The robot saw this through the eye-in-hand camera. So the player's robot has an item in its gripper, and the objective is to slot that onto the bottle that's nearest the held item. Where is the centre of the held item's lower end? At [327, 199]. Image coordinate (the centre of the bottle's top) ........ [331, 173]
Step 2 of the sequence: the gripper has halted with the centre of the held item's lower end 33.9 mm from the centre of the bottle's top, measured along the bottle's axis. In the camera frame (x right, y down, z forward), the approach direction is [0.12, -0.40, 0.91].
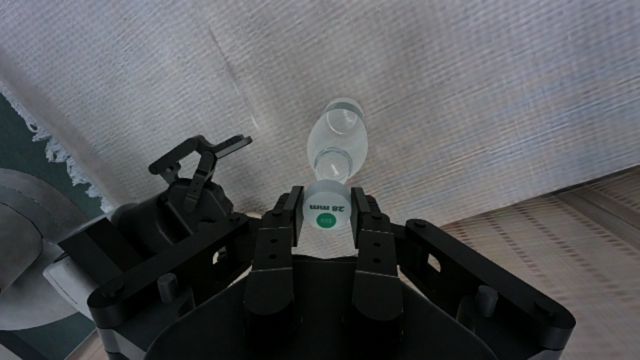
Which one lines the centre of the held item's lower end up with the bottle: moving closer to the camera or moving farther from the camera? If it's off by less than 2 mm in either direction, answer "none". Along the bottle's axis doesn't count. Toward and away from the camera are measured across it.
closer
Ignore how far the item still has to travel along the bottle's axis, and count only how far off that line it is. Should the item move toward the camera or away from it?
toward
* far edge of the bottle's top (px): [328, 188]
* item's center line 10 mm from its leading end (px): [326, 208]
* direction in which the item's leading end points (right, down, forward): [0.04, -0.51, 0.86]
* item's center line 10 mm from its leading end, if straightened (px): [325, 206]
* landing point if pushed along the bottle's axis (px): [331, 179]
